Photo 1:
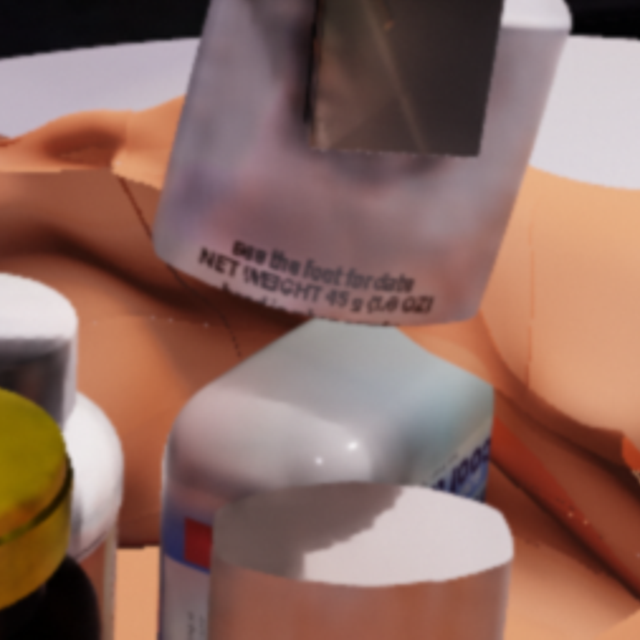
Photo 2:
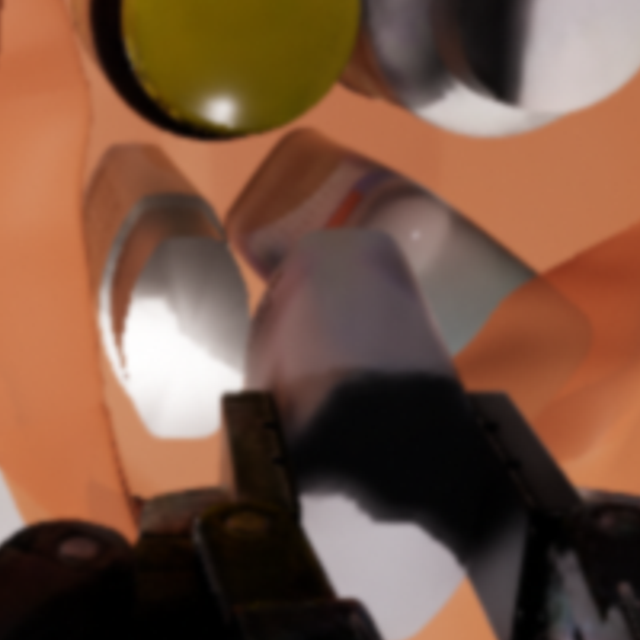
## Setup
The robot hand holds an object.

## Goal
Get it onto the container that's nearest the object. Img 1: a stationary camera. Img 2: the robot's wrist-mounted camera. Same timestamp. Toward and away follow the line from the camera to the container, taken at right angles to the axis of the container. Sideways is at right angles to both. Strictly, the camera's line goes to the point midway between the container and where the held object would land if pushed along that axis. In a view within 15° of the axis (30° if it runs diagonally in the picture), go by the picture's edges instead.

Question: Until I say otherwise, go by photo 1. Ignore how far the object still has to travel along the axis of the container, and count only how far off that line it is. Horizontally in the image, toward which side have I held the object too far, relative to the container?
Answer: The left.
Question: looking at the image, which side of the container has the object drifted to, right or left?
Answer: left
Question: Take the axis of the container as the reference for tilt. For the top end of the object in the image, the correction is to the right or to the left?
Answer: left
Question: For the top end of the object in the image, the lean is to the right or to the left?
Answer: right
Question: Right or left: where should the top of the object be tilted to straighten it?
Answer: left
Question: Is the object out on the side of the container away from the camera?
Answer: Yes
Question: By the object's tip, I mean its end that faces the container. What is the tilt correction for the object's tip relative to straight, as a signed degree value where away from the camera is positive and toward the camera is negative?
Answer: -5°
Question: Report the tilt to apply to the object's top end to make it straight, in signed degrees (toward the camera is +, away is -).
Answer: -5°
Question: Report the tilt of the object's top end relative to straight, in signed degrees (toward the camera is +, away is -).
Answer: +5°
